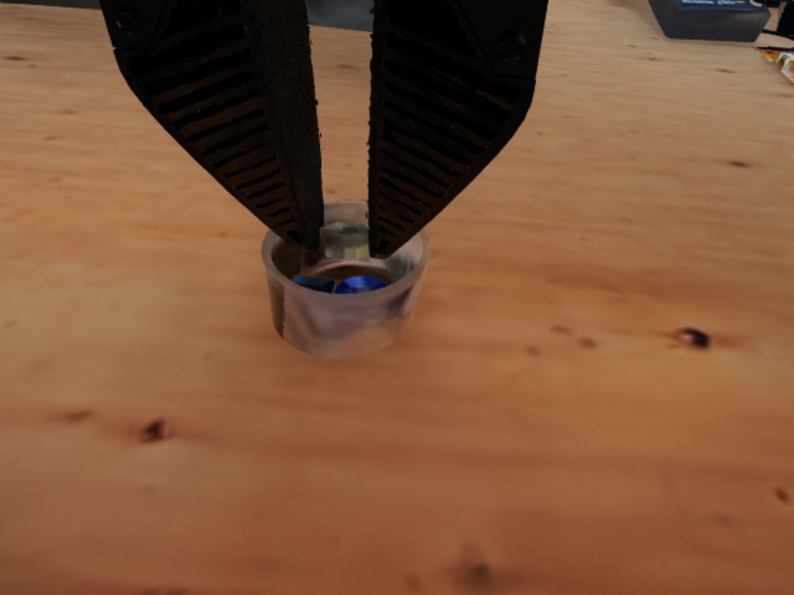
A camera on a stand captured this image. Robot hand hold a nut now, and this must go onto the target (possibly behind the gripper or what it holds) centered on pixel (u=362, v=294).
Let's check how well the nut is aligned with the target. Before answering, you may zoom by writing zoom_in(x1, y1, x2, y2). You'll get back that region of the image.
zoom_in(260, 210, 420, 370)
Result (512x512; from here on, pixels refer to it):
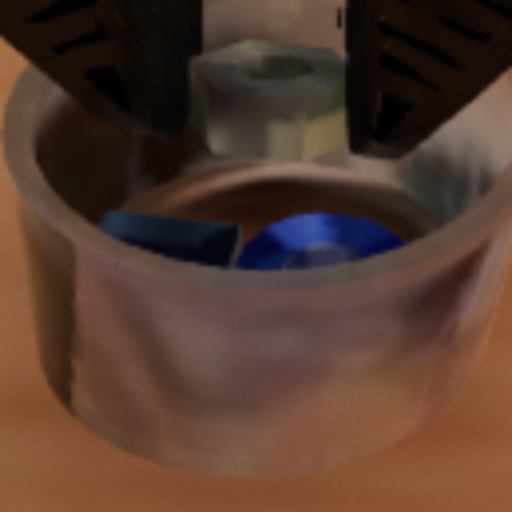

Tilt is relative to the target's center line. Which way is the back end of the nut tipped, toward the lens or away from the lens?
Away from the lens

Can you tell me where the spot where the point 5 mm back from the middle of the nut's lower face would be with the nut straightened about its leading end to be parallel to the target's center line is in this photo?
(273, 76)

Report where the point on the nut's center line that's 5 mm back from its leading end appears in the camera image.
(275, 67)

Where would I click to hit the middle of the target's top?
(327, 273)

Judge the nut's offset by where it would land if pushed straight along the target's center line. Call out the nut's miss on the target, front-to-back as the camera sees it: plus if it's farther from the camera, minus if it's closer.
-5 mm

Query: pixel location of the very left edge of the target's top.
(233, 272)

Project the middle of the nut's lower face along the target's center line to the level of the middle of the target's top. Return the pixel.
(275, 310)

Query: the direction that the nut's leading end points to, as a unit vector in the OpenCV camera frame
[-0.06, 0.89, 0.44]

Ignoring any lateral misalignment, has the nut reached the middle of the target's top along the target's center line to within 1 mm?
no

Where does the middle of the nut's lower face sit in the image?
(273, 130)
